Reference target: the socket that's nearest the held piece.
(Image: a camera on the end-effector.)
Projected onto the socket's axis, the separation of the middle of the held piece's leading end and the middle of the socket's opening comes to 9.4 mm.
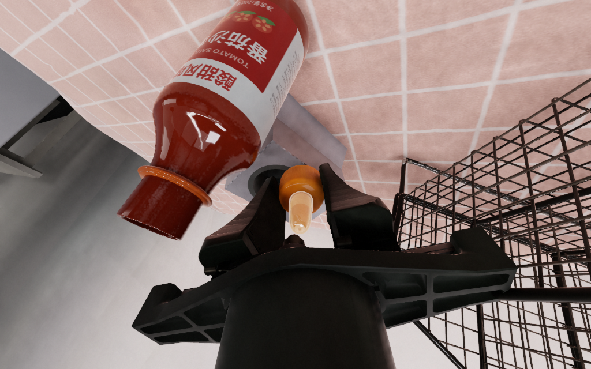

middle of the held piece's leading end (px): (302, 184)
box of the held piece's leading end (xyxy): [280, 164, 324, 202]
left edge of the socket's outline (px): (253, 187)
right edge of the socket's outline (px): (299, 185)
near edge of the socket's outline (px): (274, 168)
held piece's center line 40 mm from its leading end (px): (301, 218)
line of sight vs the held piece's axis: 30 degrees
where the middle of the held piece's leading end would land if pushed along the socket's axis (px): (301, 175)
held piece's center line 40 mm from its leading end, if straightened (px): (306, 230)
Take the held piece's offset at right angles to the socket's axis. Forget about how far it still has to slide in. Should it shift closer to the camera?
No
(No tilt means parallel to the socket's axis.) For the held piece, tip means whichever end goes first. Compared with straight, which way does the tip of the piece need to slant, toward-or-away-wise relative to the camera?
Toward the camera
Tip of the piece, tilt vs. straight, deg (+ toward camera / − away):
-14°
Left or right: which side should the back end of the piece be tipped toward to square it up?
Right
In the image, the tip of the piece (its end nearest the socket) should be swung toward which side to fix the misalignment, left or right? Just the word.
left
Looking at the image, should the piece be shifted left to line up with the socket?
Yes
